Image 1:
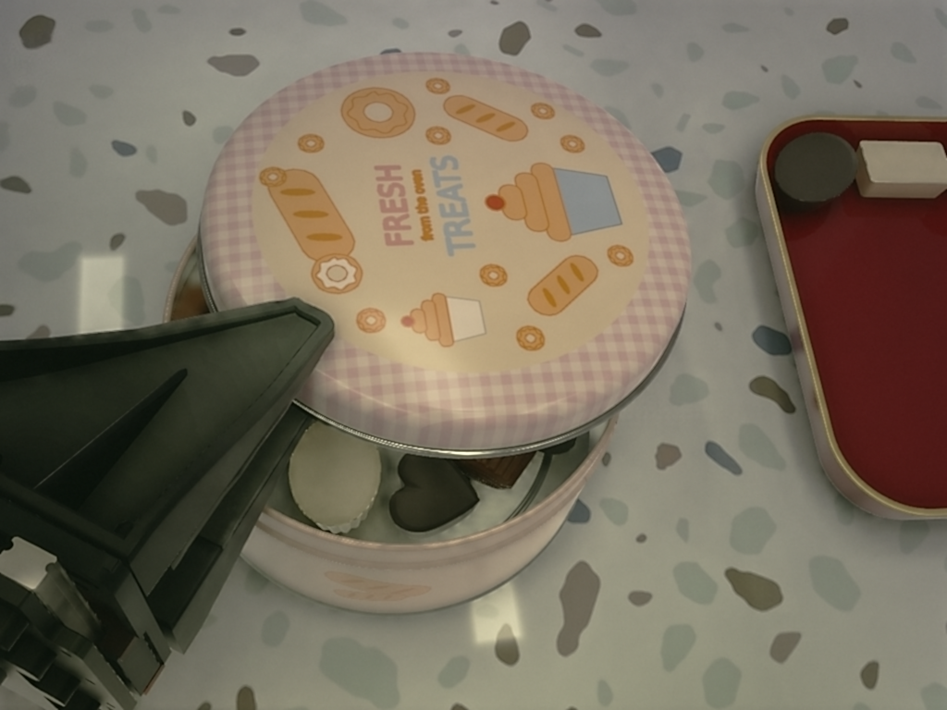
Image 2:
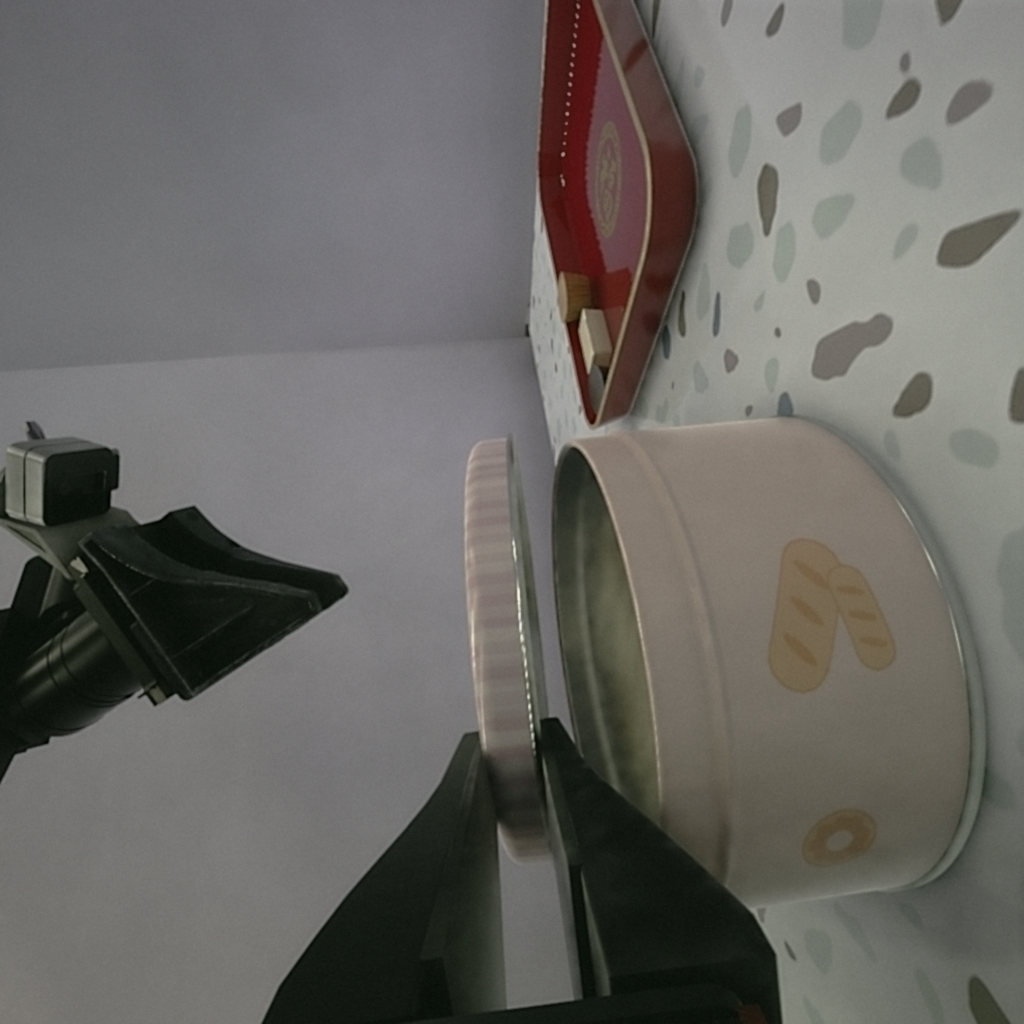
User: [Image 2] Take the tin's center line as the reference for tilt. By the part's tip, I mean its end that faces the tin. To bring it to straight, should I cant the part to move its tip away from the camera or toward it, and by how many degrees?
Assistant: Tip away from the camera, 7°
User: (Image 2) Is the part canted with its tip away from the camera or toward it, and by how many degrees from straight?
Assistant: Tip toward the camera, 7°
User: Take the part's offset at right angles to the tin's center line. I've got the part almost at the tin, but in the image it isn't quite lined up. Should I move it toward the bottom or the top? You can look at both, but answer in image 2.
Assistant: bottom
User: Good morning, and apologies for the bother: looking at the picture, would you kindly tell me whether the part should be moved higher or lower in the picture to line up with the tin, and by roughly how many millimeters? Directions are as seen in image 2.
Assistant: Lower, by 9 mm
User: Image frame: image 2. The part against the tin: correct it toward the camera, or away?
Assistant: toward the camera
